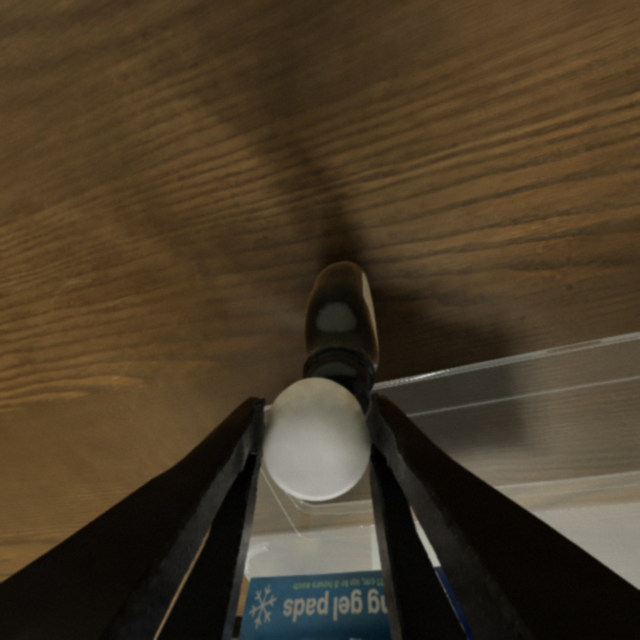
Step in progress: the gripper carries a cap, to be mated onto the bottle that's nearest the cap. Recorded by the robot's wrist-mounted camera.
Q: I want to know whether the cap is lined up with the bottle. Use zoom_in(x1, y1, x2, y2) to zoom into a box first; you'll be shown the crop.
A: zoom_in(210, 330, 380, 500)
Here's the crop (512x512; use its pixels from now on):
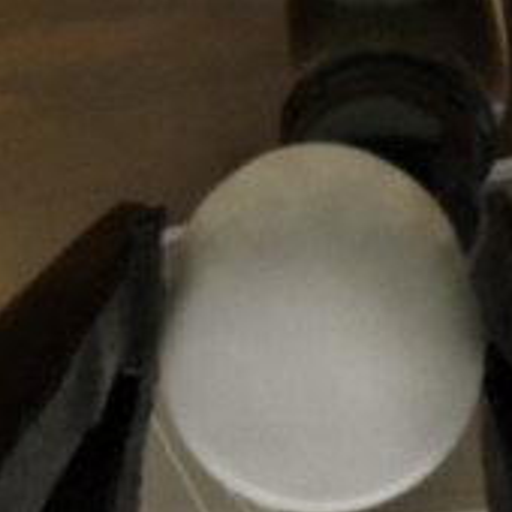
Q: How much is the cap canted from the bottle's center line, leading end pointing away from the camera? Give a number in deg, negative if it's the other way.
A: 24
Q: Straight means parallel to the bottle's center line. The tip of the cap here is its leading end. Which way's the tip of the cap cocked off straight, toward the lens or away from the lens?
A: Away
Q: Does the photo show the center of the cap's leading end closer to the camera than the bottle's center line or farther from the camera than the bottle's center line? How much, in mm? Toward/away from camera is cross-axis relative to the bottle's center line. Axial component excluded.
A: 1 mm farther
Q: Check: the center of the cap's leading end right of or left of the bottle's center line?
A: left
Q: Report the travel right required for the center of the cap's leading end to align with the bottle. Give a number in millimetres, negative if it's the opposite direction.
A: 6
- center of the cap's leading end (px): (318, 271)
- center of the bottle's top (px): (378, 215)
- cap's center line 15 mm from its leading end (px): (321, 330)
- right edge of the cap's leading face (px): (447, 288)
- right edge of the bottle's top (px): (480, 231)
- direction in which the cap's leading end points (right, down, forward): [-0.03, -0.04, 1.00]
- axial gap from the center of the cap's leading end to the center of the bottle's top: 10 mm
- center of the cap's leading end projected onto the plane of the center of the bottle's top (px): (329, 211)
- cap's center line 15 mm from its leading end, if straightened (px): (297, 384)
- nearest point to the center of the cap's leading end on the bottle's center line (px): (372, 276)
